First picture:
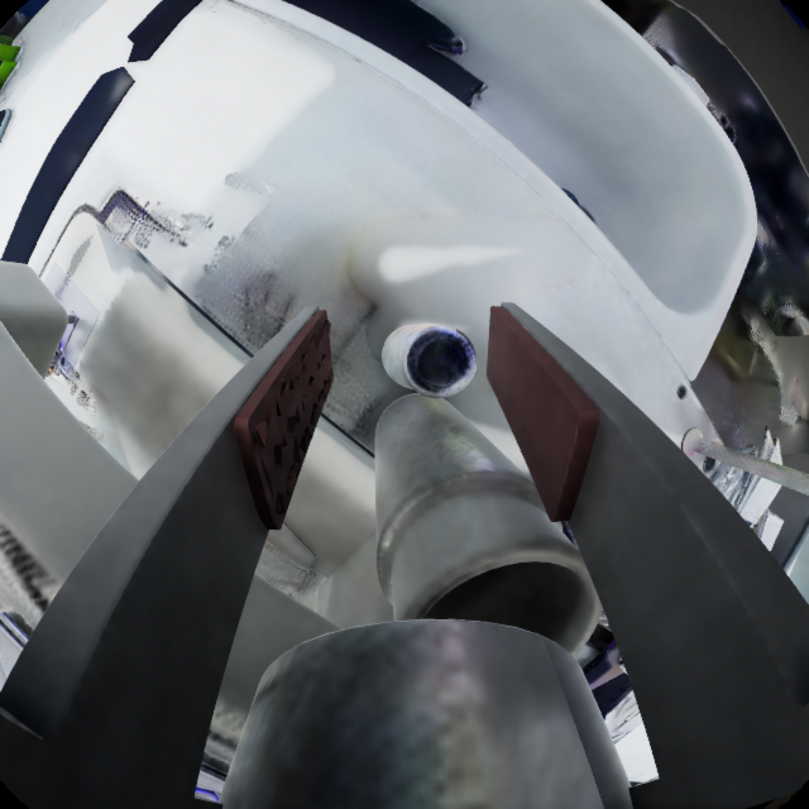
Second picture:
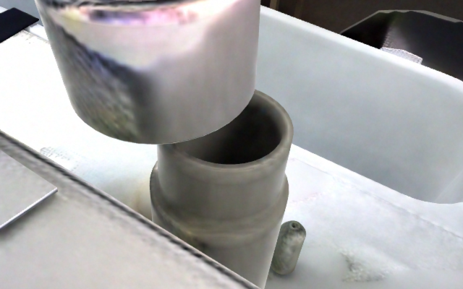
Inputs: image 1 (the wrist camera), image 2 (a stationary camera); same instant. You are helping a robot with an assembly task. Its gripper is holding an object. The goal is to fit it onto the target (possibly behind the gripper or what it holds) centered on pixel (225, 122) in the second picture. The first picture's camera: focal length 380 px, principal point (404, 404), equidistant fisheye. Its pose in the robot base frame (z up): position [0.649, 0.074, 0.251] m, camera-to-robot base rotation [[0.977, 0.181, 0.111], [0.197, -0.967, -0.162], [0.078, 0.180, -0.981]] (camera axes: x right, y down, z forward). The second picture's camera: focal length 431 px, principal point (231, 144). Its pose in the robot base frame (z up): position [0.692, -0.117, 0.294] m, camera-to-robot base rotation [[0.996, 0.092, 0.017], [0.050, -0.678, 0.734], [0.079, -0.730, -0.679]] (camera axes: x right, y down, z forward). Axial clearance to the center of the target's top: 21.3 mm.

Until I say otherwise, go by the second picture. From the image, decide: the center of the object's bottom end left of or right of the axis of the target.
Left

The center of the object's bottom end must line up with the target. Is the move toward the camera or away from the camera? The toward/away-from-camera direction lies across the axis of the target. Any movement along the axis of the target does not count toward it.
Away

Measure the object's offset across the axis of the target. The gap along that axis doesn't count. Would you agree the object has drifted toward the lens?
Yes

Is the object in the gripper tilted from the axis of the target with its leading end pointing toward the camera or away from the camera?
Away

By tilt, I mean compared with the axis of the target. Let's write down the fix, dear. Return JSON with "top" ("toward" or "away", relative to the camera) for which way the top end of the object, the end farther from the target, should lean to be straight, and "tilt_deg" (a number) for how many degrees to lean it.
{"top": "away", "tilt_deg": 2.9}
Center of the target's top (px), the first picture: (507, 636)
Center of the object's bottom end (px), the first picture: (422, 721)
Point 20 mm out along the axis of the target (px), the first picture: (533, 697)
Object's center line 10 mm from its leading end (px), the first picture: (424, 764)
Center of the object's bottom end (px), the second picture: (164, 79)
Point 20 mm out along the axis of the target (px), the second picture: (229, 79)
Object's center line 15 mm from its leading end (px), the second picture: (159, 42)
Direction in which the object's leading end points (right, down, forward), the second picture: [-0.01, 0.69, 0.72]
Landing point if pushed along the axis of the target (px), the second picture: (165, 126)
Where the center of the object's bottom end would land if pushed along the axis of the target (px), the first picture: (412, 649)
